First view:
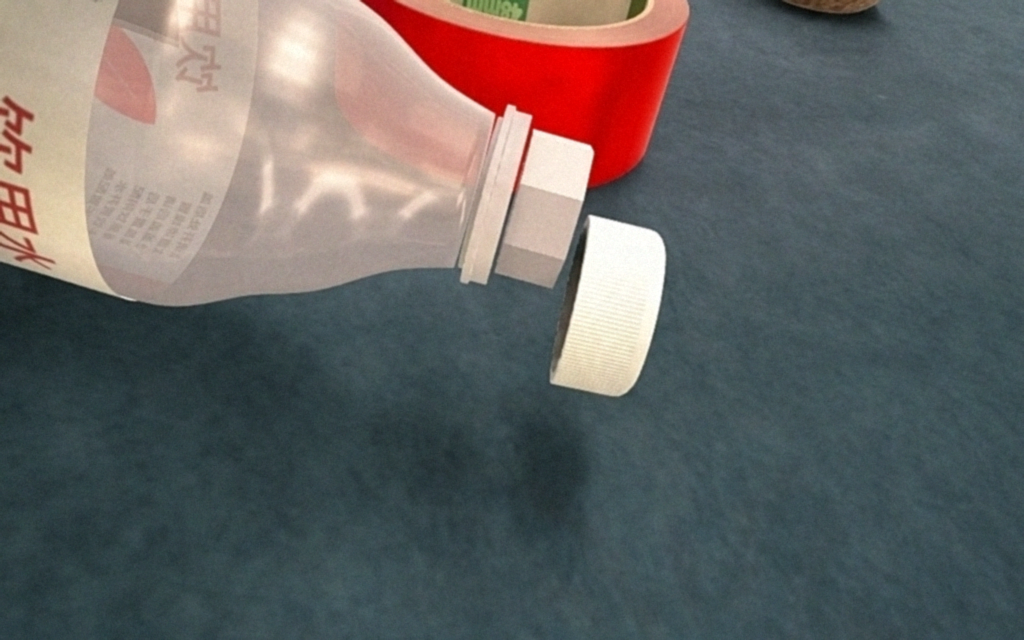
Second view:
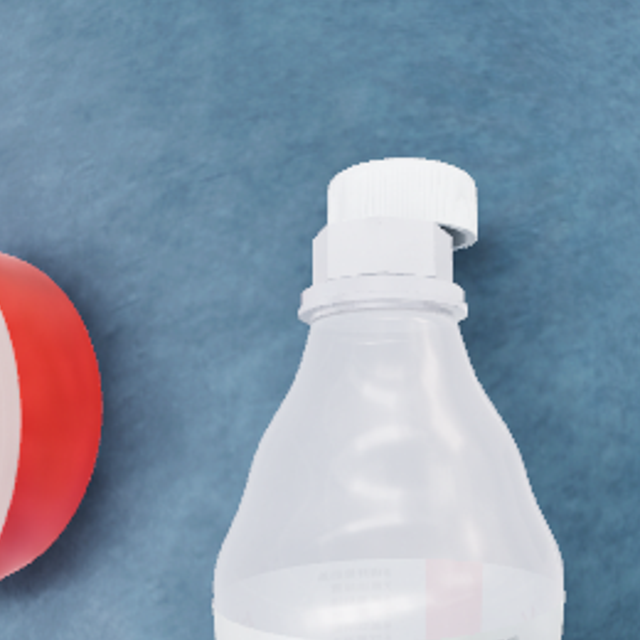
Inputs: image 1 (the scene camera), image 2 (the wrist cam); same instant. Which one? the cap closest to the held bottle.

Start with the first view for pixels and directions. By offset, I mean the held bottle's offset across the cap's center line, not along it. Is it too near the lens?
Yes
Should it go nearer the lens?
No
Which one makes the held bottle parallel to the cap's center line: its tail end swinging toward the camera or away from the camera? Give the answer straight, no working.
away
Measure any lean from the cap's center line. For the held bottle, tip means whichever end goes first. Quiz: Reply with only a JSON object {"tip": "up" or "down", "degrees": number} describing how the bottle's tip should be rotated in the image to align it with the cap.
{"tip": "up", "degrees": 3}
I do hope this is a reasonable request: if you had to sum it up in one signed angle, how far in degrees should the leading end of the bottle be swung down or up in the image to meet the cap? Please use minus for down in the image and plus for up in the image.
+3°
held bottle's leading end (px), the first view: (572, 216)
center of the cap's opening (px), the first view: (569, 299)
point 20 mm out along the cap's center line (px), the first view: (463, 275)
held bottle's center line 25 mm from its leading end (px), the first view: (435, 178)
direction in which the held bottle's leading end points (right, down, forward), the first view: [0.96, 0.26, 0.05]
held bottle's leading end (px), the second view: (381, 237)
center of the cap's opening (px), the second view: (402, 239)
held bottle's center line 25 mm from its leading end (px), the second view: (383, 361)
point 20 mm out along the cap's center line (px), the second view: (404, 328)
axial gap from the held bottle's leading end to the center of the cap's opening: 3.1 mm
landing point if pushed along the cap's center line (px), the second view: (381, 222)
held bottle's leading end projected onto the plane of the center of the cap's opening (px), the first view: (589, 220)
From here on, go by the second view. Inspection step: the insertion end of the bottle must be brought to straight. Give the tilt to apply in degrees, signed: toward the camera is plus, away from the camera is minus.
3°
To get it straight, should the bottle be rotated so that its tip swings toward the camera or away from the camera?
Toward the camera
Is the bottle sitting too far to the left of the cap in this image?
Yes
